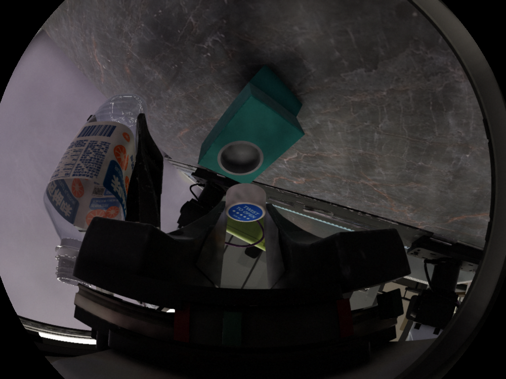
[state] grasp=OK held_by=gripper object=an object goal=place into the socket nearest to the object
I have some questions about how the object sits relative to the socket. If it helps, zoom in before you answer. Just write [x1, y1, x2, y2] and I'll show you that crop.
[220, 110, 340, 230]
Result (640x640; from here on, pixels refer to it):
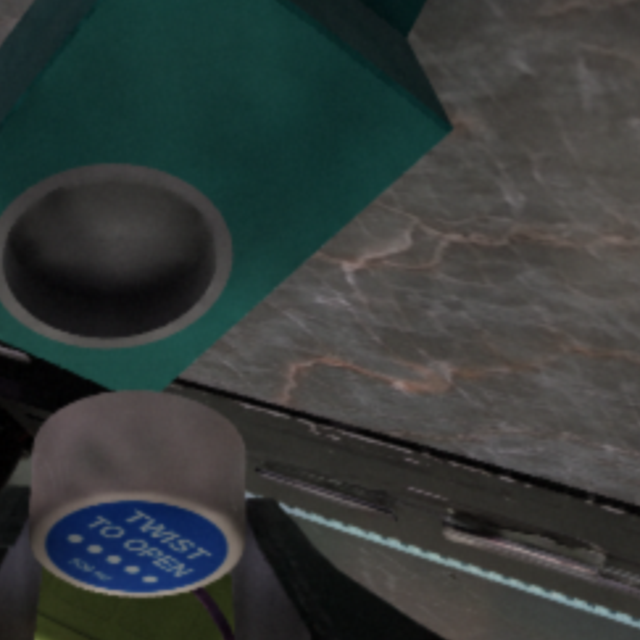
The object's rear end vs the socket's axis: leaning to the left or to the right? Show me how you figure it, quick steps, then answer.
Leading end at (139,456)
10 mm back along its center line: (137,515)
If it were straight, that would be at (143,513)
The difference has a component of 5.6 px to the left
At about 7.21 px/mm, that's 5.6 / 7.21 = 0.8 mm
Its rear end leans asin(0.8 / 10) = 5° that way, so its leading end points to the right
Final answer: left
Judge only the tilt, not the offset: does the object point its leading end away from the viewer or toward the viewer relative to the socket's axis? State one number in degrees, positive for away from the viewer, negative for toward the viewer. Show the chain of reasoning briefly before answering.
If it were straight, the object would be seen about 53° from end-on
It's seen about 55° from end-on
Its rear end leans 55 - 53 = 2° away from the viewer, so its leading end points toward the viewer
Final answer: -2
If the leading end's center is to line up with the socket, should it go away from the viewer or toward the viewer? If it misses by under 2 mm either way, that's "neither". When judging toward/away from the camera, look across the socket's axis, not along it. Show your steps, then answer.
Leading end at (139,456), socket at (110,263)
Gap along the axis ≈ 29.8 mm
Pushed straight in, it lands at (129,312)
Its miss has a component of 49.8 px away from the viewer
Scale that way ≈ 4.55 px/mm
Offset = 49.8 / 4.55 = 10.9 mm
Final answer: toward
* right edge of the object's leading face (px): (245,456)
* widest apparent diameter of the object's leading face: 212 px
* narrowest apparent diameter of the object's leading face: 122 px
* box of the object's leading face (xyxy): [34, 389, 245, 512]
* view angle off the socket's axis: 41°
